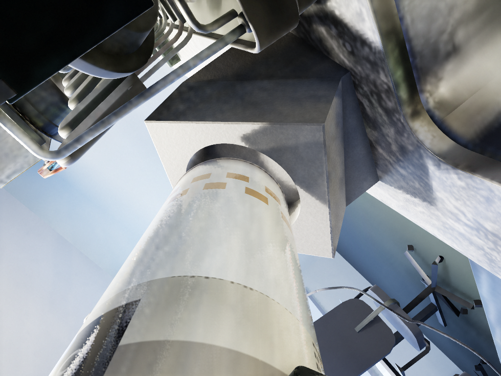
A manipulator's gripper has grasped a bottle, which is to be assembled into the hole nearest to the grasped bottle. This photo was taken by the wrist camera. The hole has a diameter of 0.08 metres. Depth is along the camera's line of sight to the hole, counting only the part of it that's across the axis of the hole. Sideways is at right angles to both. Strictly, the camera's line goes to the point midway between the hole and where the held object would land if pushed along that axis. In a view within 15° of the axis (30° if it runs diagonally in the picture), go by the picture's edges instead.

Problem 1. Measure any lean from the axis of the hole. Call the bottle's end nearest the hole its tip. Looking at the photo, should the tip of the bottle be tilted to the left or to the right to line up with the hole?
To the right.
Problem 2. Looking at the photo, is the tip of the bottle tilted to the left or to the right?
To the left.
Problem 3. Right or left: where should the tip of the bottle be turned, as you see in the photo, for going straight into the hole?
right
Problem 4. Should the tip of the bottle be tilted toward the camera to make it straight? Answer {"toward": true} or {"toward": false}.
{"toward": true}
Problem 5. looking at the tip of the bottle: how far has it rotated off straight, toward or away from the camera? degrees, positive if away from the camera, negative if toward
+30°
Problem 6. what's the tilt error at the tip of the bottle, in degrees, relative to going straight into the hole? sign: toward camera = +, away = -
-30°
